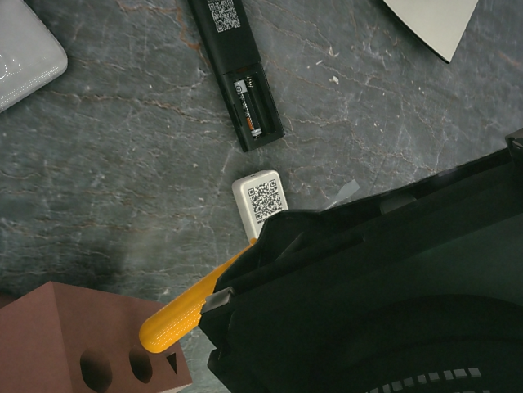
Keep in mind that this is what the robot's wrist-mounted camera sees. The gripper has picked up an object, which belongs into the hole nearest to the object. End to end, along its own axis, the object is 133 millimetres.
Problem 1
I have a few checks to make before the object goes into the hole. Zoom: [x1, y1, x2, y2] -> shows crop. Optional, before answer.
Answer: [90, 213, 270, 393]
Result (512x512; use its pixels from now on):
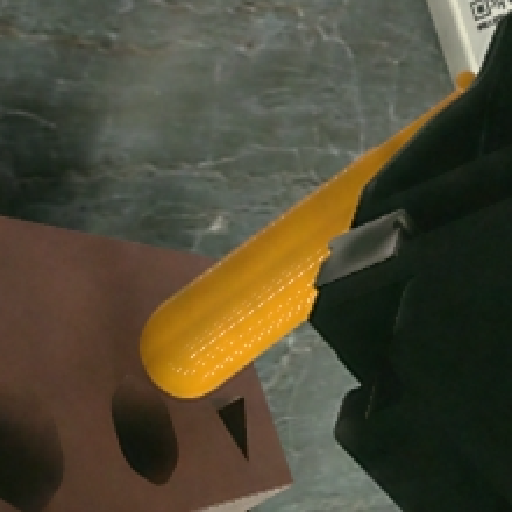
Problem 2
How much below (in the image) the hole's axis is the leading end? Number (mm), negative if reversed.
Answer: -8
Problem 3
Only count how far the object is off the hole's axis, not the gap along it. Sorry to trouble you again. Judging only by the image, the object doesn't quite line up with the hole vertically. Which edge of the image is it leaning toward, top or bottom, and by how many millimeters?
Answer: Top, 8 mm
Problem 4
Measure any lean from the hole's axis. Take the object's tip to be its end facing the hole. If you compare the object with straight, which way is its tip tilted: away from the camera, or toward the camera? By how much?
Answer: Toward the camera, 6.7 degrees
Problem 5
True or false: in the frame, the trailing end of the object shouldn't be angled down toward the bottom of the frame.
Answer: False
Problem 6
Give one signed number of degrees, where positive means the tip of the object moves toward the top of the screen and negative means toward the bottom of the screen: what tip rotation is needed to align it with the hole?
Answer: 8.2
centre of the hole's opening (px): (145, 429)
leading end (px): (153, 371)
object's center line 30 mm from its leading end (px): (301, 260)
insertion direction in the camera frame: [-0.87, 0.49, 0.02]
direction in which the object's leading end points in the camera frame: [-0.80, 0.58, -0.13]
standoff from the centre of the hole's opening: 5 mm
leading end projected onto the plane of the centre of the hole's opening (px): (128, 385)
